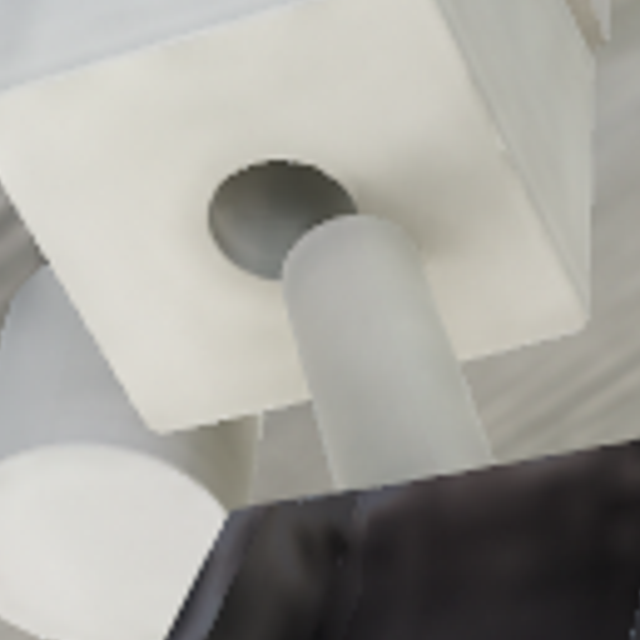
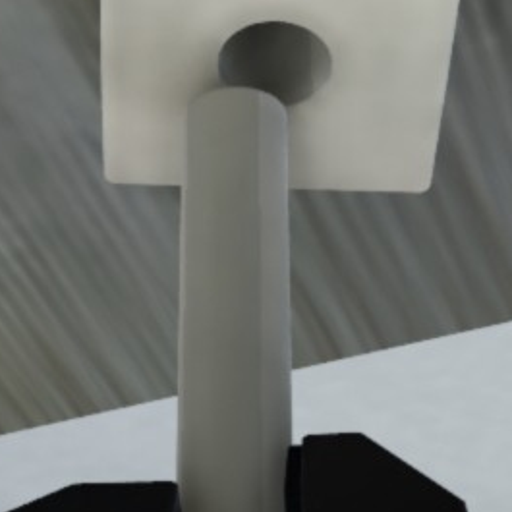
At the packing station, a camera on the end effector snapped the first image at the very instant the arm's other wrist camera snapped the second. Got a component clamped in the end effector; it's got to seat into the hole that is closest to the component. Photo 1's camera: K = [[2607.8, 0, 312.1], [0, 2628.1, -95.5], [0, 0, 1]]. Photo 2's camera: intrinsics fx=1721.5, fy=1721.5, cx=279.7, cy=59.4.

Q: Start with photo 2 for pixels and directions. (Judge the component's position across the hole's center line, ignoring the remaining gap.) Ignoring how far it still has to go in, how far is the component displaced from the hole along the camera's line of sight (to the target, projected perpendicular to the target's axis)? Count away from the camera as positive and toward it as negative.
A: +3.0 mm

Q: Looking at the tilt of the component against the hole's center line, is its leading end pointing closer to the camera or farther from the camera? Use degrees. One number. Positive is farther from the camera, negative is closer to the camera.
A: -17
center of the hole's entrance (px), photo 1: (283, 222)
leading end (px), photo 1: (349, 271)
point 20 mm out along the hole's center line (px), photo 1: (246, 464)
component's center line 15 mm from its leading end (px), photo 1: (398, 424)
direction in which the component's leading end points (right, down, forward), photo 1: [-0.17, -0.44, 0.88]
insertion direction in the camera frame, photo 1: [0.09, -0.56, 0.83]
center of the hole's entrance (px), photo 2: (274, 66)
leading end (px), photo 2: (234, 110)
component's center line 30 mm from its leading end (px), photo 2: (234, 459)
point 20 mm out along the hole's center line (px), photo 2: (278, 243)
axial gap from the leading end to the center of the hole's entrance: 2.1 mm
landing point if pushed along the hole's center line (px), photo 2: (234, 93)
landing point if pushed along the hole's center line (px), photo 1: (352, 248)

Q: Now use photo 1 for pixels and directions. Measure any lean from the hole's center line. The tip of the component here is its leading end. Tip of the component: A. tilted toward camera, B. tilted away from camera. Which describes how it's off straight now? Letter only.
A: B

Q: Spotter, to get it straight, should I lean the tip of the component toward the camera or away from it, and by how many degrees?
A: Toward the camera, 9°
